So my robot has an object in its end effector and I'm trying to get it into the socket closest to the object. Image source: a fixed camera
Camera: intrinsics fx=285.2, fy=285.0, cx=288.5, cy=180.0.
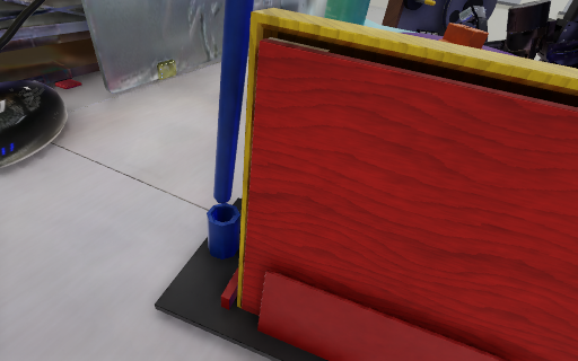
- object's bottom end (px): (222, 199)
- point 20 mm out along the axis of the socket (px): (223, 187)
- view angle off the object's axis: 45°
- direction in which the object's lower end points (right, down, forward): [-0.21, 0.75, 0.63]
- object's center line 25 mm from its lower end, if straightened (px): (221, 161)
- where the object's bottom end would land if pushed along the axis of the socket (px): (222, 218)
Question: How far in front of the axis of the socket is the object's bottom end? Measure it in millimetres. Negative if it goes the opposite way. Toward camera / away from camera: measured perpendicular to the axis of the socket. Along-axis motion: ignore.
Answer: +3.9
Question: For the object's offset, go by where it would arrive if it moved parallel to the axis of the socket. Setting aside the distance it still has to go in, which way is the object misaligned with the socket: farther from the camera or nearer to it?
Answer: Nearer
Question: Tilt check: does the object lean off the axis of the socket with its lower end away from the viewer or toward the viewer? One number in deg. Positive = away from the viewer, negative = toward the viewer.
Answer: +4
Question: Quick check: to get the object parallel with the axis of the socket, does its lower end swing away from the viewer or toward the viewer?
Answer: toward
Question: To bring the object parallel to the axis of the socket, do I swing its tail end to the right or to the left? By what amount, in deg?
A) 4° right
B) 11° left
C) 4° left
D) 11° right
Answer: C
